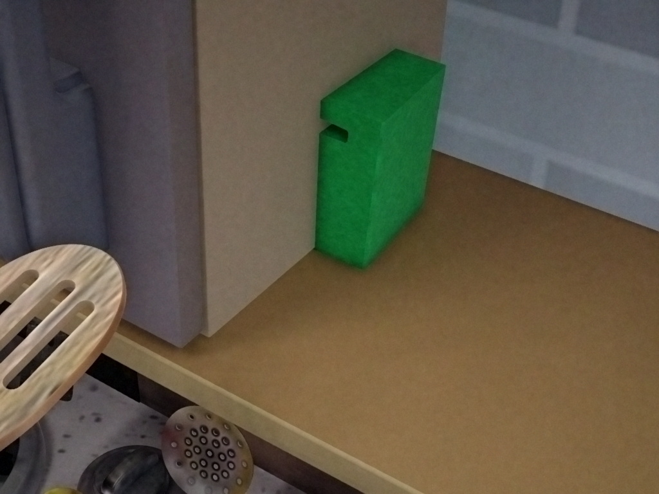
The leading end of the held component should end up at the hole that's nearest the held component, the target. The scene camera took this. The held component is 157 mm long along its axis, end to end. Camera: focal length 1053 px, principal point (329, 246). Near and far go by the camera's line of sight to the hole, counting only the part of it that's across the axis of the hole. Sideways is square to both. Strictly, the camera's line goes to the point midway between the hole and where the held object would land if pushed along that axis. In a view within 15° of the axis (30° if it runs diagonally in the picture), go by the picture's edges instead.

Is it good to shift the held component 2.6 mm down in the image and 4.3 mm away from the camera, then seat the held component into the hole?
No. Swing the held component's tail end 6° up in the image and 9° toward the camera, pivoting on its leading end. Then make that move, and slide it straight in.
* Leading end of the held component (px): (102, 252)
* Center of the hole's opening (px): (293, 115)
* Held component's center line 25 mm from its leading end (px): (19, 335)
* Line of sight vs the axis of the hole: 41°
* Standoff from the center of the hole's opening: 78.2 mm
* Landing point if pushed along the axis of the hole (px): (297, 99)
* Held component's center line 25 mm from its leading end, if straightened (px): (17, 319)
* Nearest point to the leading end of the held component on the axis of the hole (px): (100, 270)
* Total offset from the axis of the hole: 5.0 mm
